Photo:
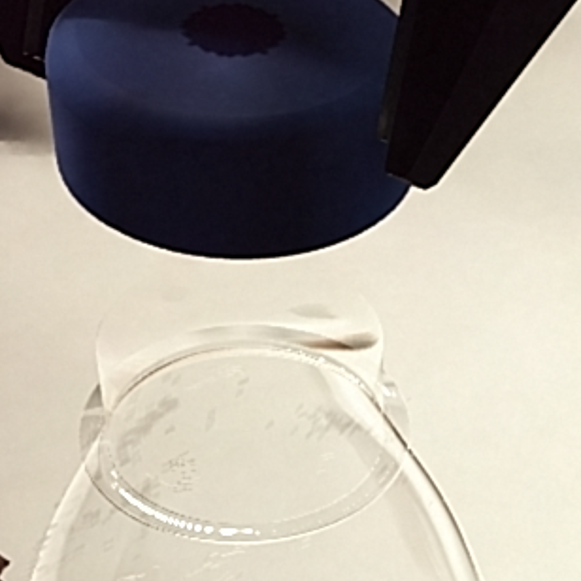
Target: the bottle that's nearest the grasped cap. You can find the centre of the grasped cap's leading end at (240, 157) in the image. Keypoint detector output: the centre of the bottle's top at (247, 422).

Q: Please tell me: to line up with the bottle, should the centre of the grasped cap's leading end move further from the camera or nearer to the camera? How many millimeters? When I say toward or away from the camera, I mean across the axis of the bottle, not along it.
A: Nearer, 2 mm

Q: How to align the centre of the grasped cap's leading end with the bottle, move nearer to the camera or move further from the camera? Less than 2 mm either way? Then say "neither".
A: neither

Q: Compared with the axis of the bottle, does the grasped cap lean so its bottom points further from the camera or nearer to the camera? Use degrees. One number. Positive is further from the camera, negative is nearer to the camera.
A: 1

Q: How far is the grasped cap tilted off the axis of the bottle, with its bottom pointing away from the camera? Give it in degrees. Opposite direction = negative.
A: 1
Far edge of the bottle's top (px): (240, 322)
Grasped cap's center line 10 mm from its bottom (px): (236, 60)
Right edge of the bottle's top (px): (411, 415)
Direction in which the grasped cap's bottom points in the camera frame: [-0.13, 0.70, 0.70]
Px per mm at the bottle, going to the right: 10.2
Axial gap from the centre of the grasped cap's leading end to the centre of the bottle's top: 30 mm
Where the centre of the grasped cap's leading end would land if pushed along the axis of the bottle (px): (256, 412)
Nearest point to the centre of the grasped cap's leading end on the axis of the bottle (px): (229, 167)
